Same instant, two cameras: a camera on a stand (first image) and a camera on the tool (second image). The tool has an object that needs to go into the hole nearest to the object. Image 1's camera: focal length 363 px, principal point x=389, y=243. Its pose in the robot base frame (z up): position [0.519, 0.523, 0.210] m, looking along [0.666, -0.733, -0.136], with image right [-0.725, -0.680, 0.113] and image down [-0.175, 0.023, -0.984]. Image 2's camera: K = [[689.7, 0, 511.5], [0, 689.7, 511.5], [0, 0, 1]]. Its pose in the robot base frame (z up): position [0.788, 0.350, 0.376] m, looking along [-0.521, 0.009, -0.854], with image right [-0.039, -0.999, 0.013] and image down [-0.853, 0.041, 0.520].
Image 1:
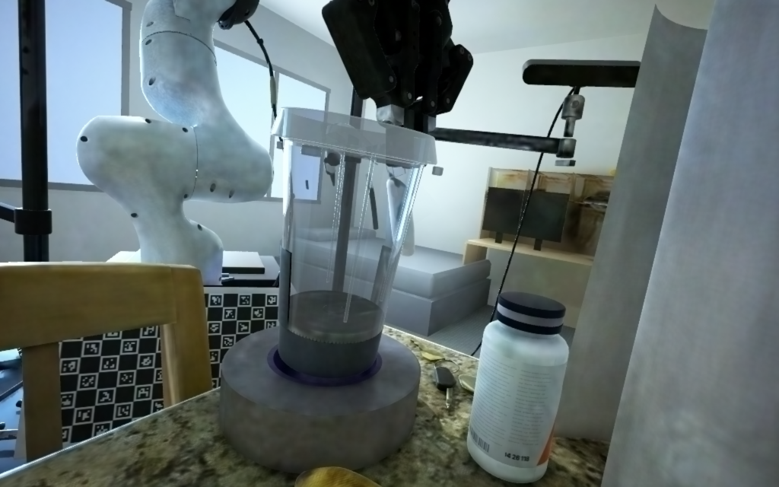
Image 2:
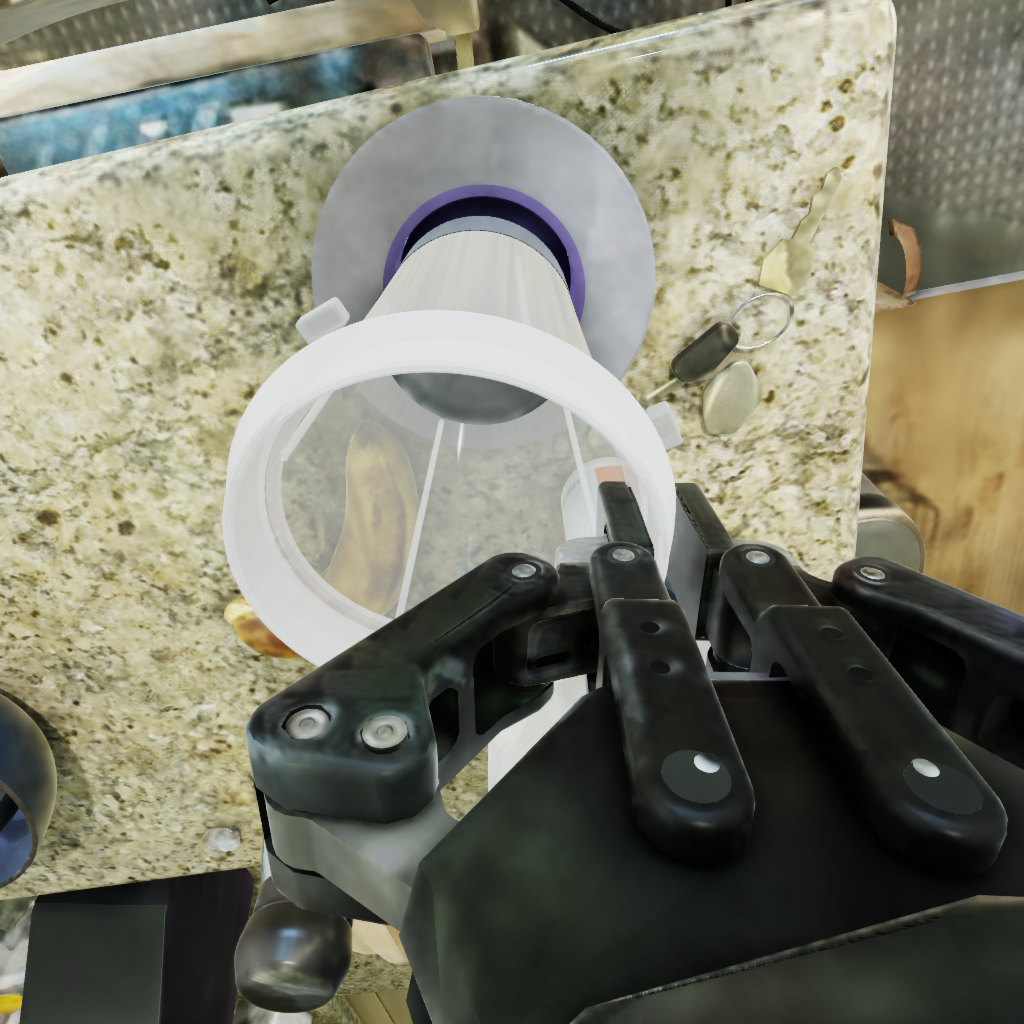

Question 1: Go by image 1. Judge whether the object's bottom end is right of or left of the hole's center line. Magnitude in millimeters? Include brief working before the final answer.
Leading end at x=328, y=350, hole at x=326, y=356
Gap along the axis ≈ 6.2 mm
Pushed straight in, it lands at x=327, y=358
Its miss has a component of 1.3 px right
Scale that way ≈ 1.37 px/mm
Offset = 1.3 / 1.37 = 0.9 mm
So: 0.9 mm right
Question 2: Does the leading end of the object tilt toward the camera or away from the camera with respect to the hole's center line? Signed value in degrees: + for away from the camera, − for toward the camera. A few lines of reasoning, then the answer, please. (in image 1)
If it were straight, the object would be seen about 65° from end-on
It's seen about 60° from end-on
Its rear end leans 65 - 60 = 5° toward the camera, so its leading end points away from the camera
So: 5
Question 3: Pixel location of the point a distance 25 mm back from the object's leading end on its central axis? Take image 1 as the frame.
x=332, y=319
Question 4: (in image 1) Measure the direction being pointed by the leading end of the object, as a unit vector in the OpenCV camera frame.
[-0.16, 0.96, 0.22]
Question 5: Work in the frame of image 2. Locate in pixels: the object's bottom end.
x=481, y=306
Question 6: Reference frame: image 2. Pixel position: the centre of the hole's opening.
x=484, y=295
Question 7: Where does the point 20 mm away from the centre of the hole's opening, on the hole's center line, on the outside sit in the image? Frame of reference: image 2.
x=483, y=308
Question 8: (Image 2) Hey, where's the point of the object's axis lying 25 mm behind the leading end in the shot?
x=478, y=330
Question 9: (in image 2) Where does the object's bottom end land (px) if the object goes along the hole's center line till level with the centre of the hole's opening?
x=482, y=302
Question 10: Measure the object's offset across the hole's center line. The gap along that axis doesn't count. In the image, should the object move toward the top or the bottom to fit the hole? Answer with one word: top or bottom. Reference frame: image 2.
top
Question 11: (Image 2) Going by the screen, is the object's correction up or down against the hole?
The correction is up on the screen.
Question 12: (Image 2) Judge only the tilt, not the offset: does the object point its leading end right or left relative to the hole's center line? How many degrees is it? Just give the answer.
1° right
